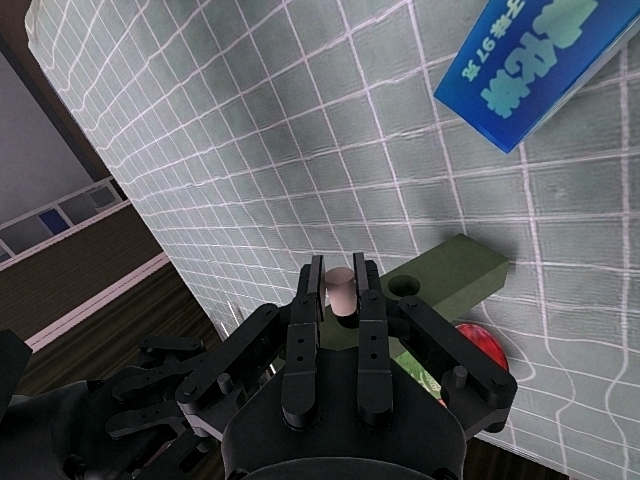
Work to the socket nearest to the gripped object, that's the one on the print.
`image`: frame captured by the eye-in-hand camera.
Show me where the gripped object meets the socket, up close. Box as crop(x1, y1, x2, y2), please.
crop(320, 260, 420, 360)
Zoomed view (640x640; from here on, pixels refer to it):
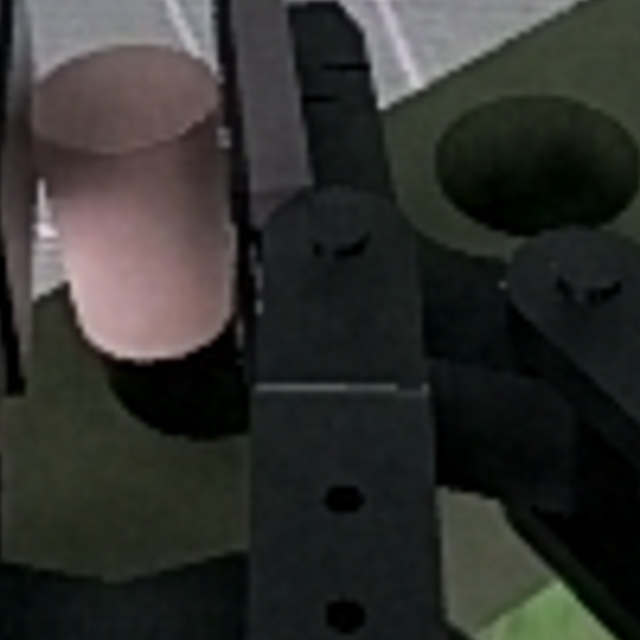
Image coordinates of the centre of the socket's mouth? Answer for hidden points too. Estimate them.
(210, 351)
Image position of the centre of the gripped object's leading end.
(156, 312)
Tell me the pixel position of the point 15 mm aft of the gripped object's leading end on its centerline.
(137, 192)
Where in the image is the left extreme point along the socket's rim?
(103, 366)
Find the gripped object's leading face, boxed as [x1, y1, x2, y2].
[80, 263, 233, 363]
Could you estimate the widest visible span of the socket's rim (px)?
217
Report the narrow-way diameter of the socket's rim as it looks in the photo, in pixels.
168
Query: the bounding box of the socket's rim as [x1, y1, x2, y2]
[103, 270, 319, 439]
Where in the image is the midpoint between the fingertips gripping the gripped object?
(123, 80)
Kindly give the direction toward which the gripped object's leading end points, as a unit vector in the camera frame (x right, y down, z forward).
[0.16, 0.89, 0.44]
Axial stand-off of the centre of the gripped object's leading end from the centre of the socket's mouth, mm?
4.1 mm
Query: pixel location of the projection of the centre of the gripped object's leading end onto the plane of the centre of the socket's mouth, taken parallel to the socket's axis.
(160, 338)
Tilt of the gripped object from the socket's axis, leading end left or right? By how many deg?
0.1° right
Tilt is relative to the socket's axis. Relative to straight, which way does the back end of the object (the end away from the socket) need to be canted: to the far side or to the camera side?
Camera side
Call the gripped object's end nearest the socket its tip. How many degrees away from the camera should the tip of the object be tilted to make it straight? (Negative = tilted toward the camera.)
9.8°
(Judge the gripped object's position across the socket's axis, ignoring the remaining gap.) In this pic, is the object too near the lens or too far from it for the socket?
Too far
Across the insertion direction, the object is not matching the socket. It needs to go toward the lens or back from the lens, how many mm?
Toward the lens, 2.7 mm.
